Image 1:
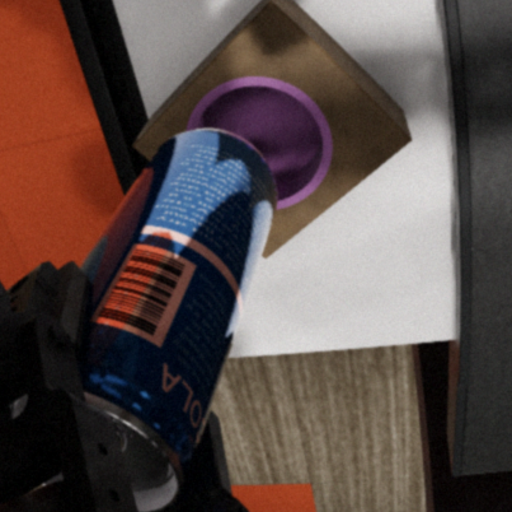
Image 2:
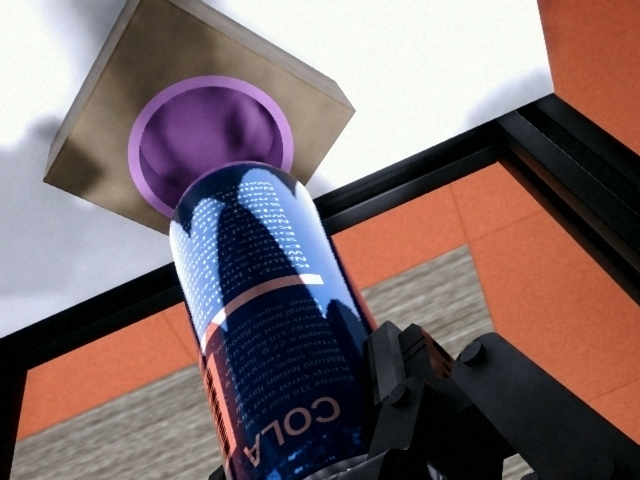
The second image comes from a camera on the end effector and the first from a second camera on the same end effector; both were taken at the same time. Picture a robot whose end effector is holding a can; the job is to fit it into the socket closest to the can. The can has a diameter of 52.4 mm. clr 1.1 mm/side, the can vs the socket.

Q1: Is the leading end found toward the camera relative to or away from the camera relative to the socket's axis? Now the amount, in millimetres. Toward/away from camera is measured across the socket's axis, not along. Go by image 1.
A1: away, 7.5 mm

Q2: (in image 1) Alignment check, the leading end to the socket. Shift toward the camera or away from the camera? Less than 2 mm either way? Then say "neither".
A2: toward

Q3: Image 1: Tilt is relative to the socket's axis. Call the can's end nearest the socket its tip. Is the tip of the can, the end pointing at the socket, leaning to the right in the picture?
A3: Yes

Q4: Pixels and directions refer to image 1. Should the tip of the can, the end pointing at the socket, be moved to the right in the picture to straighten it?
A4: No

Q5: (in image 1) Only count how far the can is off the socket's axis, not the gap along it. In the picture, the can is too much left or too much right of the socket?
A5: Too much left

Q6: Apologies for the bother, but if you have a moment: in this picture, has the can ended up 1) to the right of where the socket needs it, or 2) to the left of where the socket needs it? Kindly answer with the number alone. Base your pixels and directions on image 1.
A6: 2

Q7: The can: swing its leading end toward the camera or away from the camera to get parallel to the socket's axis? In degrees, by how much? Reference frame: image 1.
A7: away, 5°
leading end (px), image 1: [216, 179]
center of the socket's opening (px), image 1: [258, 146]
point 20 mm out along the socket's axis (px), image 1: [253, 167]
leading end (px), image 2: [238, 215]
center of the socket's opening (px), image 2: [212, 155]
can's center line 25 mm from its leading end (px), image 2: [253, 255]
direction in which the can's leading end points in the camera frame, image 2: [-0.29, -0.57, 0.77]
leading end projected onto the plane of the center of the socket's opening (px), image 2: [231, 185]
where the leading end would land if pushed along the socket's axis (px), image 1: [224, 153]

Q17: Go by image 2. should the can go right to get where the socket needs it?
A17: no

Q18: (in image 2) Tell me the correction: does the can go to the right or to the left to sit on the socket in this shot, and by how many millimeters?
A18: To the left, 4.2 millimeters
